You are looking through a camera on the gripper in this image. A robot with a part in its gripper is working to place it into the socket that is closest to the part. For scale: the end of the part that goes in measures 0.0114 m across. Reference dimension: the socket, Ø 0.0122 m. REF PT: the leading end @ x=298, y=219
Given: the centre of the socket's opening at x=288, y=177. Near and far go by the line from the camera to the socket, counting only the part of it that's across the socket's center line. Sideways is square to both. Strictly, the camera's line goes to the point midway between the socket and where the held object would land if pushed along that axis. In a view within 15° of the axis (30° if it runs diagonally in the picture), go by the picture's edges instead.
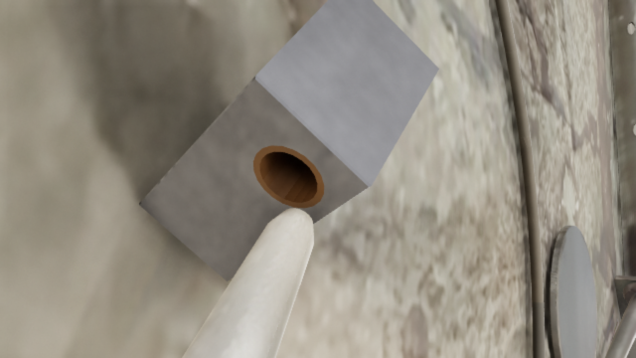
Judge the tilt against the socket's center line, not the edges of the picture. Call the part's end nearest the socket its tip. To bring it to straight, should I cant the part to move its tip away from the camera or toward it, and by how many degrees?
Tip toward the camera, 9°

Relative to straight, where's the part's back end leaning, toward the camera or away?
It's leaning toward the camera.

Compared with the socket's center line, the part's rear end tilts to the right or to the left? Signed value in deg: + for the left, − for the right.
-5

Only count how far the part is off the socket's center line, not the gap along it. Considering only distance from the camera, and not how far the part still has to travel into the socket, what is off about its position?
It is too far from the camera

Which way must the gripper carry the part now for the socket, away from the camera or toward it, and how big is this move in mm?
Toward the camera, 2.6 mm.
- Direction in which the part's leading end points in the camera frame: [0.27, -0.56, 0.78]
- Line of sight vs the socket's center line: 49°
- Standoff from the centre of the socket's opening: 4.8 mm
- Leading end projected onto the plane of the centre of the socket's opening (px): x=309, y=203
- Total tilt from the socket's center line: 10°
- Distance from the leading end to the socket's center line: 6.6 mm
